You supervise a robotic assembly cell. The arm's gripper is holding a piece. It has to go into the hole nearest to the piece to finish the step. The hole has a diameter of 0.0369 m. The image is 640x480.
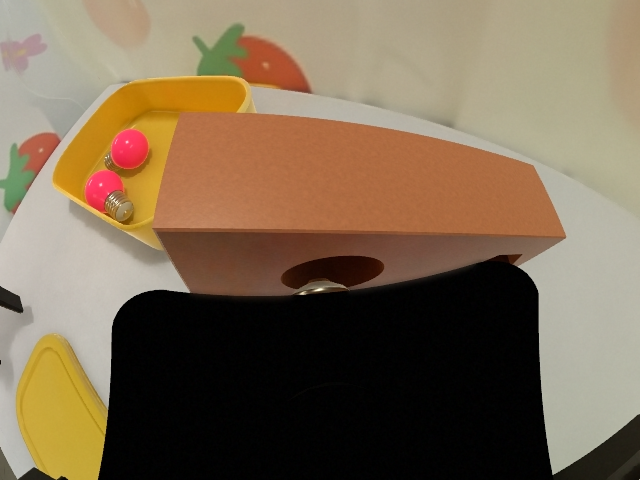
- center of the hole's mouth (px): x=332, y=276
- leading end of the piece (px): x=318, y=279
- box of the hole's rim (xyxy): [280, 255, 384, 290]
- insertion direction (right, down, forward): [-0.11, -0.90, 0.43]
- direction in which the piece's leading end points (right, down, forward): [-0.11, -0.92, 0.38]
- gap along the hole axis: 0.000 m
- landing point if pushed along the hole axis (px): x=318, y=279
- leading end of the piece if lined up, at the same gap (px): x=332, y=276

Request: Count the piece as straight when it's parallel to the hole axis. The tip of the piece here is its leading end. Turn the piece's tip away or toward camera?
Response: away

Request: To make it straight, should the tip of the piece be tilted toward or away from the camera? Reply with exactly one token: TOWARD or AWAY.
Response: AWAY
